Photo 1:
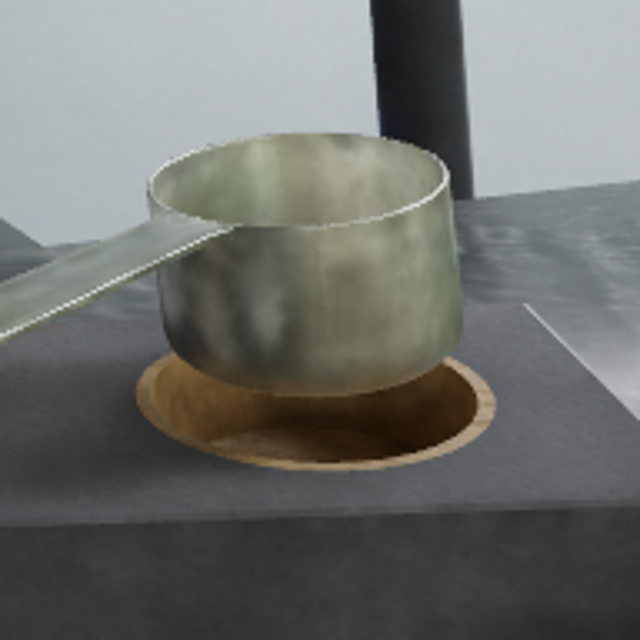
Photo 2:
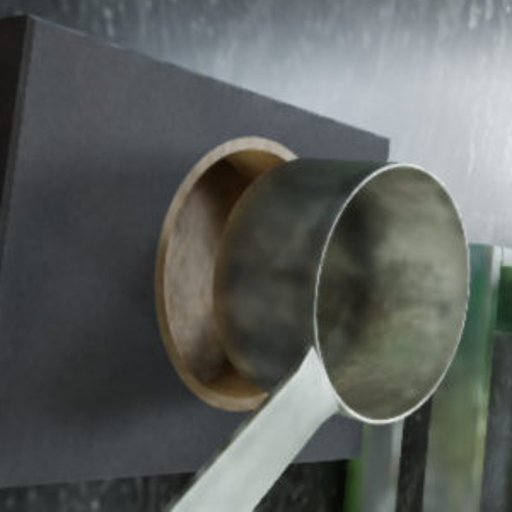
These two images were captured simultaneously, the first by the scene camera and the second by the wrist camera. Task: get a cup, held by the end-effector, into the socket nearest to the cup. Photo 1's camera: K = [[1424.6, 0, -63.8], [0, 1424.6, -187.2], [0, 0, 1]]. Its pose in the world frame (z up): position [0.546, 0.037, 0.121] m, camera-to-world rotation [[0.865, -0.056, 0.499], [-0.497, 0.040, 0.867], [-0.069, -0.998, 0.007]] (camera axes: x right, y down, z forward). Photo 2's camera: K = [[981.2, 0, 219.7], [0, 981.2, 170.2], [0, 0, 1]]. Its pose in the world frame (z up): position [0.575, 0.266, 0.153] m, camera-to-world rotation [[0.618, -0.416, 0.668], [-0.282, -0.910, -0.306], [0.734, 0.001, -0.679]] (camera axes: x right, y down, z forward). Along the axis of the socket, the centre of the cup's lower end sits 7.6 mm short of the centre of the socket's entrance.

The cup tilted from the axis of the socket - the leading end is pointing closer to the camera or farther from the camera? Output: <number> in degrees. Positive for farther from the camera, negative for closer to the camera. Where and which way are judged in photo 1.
+3.7
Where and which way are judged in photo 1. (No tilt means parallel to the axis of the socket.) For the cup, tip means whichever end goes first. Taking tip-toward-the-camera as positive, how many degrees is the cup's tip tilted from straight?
-3.7 degrees
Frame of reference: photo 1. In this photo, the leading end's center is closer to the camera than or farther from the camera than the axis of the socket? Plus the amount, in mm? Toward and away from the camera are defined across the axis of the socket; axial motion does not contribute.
0 mm
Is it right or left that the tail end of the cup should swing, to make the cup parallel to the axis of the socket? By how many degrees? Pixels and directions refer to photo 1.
Right, 2.2 degrees
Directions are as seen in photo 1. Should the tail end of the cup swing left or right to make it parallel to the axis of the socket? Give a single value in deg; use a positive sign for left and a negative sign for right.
-2.2
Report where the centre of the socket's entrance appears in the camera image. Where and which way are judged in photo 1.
(310, 391)
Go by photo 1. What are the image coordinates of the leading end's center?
(312, 337)
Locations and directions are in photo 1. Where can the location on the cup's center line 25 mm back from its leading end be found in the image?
(293, 168)
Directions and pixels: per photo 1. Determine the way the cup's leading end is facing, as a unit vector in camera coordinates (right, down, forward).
[0.12, 0.99, 0.05]
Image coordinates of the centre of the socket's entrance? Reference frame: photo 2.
(253, 273)
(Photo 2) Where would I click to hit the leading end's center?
(289, 274)
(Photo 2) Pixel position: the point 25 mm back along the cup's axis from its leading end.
(404, 294)
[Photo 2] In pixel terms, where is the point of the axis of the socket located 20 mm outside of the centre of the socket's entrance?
(342, 281)
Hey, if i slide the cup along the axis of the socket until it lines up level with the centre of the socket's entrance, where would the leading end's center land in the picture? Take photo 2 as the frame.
(256, 271)
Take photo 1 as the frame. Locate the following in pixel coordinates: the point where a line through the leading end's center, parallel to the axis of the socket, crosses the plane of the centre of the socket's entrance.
(315, 390)
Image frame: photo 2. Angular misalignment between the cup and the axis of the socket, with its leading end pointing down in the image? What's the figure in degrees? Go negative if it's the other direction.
-3.2
